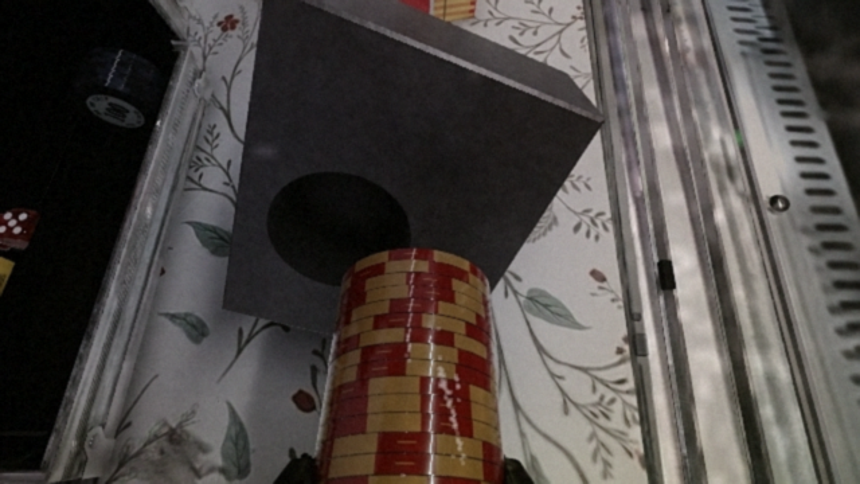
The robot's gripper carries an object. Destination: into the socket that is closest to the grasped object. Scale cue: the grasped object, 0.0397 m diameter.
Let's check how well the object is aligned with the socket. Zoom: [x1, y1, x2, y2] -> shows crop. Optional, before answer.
[220, 44, 660, 484]
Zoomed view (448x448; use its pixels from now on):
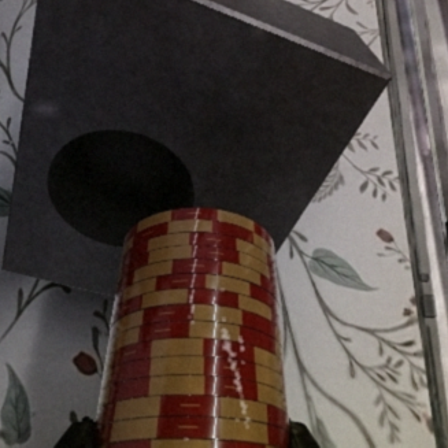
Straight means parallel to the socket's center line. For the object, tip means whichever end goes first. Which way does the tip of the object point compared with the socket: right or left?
Left
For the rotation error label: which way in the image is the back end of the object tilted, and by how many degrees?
Right, 2°
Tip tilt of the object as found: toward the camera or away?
As found, the tip is tilted 15° toward the camera.
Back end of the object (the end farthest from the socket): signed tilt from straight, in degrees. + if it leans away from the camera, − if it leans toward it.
15°
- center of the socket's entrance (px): (121, 194)
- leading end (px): (199, 251)
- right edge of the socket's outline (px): (193, 204)
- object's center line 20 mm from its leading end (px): (196, 324)
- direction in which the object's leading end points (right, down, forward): [0.01, -0.80, 0.60]
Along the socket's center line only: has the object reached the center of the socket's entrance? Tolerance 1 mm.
no
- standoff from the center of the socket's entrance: 25.0 mm
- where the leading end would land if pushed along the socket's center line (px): (200, 195)
